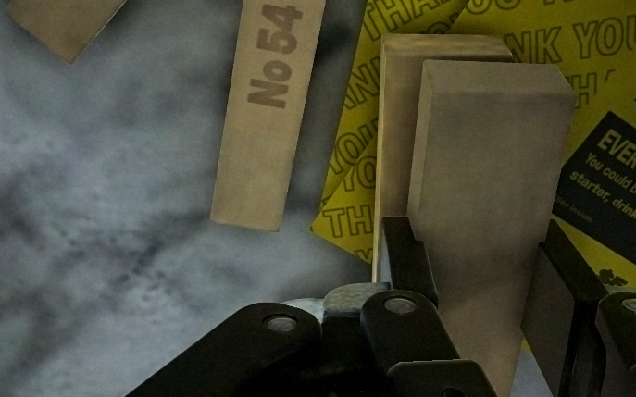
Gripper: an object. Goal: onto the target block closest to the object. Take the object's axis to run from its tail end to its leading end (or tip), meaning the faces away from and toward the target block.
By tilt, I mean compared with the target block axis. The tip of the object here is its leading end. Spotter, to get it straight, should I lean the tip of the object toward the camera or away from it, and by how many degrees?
Away from the camera, 4°

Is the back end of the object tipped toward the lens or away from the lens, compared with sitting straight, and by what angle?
Away from the lens, 4°

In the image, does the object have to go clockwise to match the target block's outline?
No.

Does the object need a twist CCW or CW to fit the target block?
It needs a 2° twist CCW.

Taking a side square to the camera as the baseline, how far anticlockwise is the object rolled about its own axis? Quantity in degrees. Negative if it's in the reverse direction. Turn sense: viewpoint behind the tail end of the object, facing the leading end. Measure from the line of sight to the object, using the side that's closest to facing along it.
-21

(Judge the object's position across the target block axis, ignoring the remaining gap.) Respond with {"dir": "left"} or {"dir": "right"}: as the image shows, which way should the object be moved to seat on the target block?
{"dir": "left"}
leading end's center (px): (463, 229)
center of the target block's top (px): (436, 223)
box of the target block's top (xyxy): [371, 51, 516, 362]
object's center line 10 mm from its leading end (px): (471, 257)
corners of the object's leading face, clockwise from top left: (423, 58), (557, 63), (495, 363), (389, 362)
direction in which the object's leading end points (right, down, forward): [-0.04, -0.54, 0.84]
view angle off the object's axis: 35°
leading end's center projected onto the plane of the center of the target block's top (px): (459, 216)
